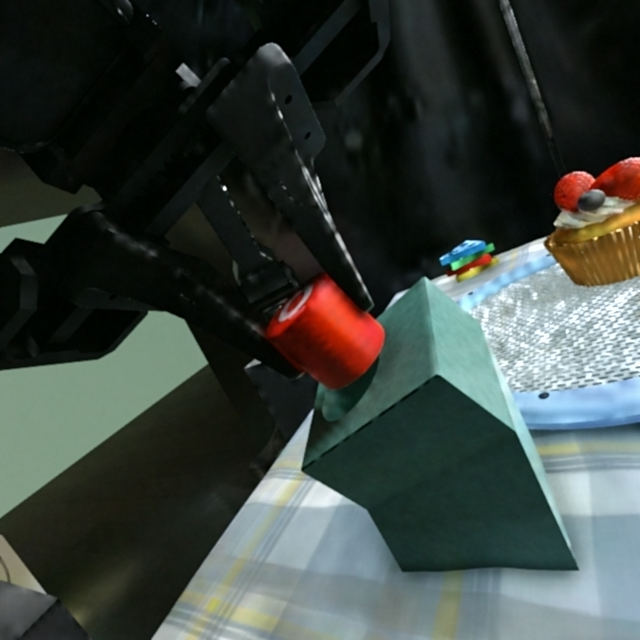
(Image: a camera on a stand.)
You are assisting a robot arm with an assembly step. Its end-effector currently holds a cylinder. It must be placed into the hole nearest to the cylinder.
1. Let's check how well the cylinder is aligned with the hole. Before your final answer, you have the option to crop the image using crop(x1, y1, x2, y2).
crop(240, 250, 480, 490)
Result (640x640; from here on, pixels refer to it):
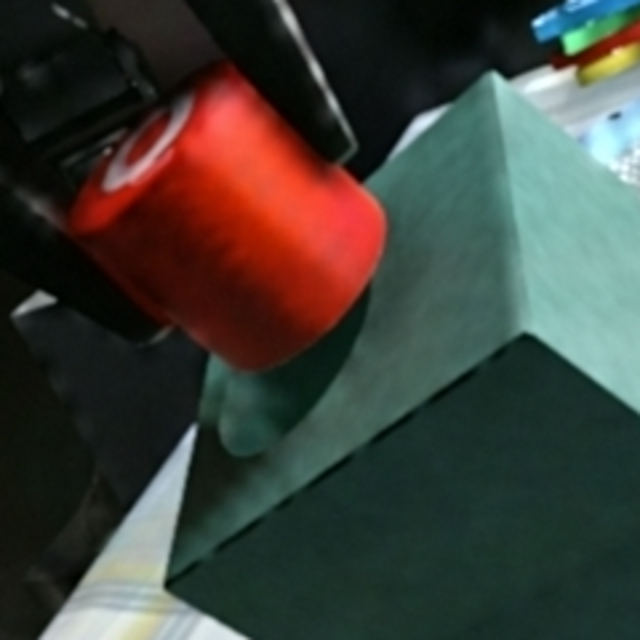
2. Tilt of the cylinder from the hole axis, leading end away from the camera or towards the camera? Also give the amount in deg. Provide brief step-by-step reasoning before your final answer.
Leading end at (301, 284)
20 mm back along its center line: (197, 188)
If it were straight, that would be at (183, 200)
The difference has a component of 2.8 px towards the camera
At about 1.86 px/mm, that's 2.8 / 1.86 = 1.5 mm
Its rear end leans asin(1.5 / 20) = 4° that way, so its leading end points away from the camera
=> Away, 4°
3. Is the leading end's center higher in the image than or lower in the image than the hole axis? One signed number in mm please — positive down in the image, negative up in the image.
-8.1
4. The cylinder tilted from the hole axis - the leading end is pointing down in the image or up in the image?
Down
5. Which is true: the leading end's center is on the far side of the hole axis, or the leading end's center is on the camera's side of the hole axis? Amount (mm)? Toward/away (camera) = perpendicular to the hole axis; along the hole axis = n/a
Camera's side, 4.2 mm
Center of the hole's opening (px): (292, 350)
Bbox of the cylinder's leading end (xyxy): [222, 200, 387, 375]
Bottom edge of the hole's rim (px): (225, 447)
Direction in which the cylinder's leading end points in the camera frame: [0.70, 0.65, 0.31]
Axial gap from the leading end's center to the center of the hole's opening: 6.0 mm
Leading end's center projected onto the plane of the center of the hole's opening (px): (335, 308)
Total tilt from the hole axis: 8°
